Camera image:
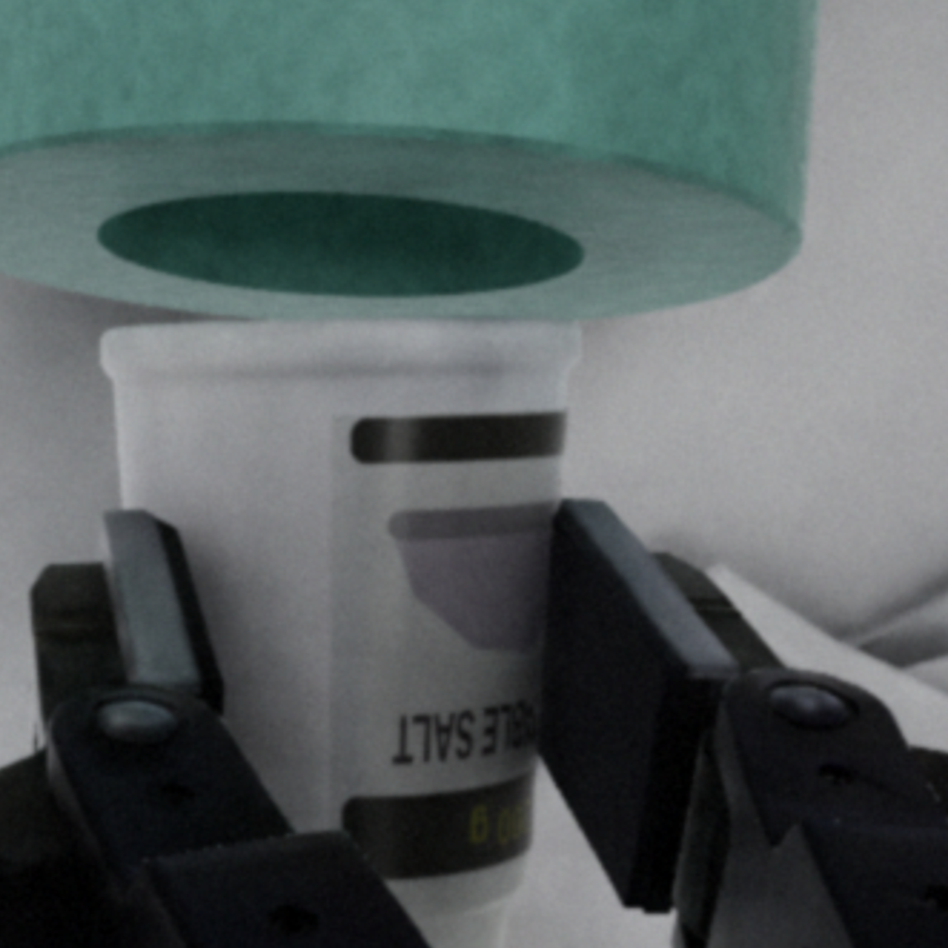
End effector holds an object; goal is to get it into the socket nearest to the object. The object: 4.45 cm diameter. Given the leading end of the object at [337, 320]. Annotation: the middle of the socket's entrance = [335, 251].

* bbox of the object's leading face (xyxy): [102, 315, 581, 323]
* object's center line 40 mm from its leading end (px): [330, 737]
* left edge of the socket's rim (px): [96, 240]
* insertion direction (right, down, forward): [0.07, -1.00, 0.00]
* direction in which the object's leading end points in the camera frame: [-0.01, -0.99, -0.15]
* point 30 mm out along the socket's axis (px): [311, 570]
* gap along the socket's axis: 0.64 cm
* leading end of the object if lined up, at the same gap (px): [330, 319]
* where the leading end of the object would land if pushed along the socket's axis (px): [342, 252]
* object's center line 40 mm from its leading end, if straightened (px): [305, 745]
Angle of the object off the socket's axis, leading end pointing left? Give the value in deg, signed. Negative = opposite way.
3
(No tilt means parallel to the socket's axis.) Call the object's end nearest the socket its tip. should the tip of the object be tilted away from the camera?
yes
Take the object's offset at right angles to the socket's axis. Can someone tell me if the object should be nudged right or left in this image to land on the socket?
It should be nudged left.
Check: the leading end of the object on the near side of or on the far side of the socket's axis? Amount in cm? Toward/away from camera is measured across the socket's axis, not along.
far side, 0.02 cm
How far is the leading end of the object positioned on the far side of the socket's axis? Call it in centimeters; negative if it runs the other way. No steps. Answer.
0.02
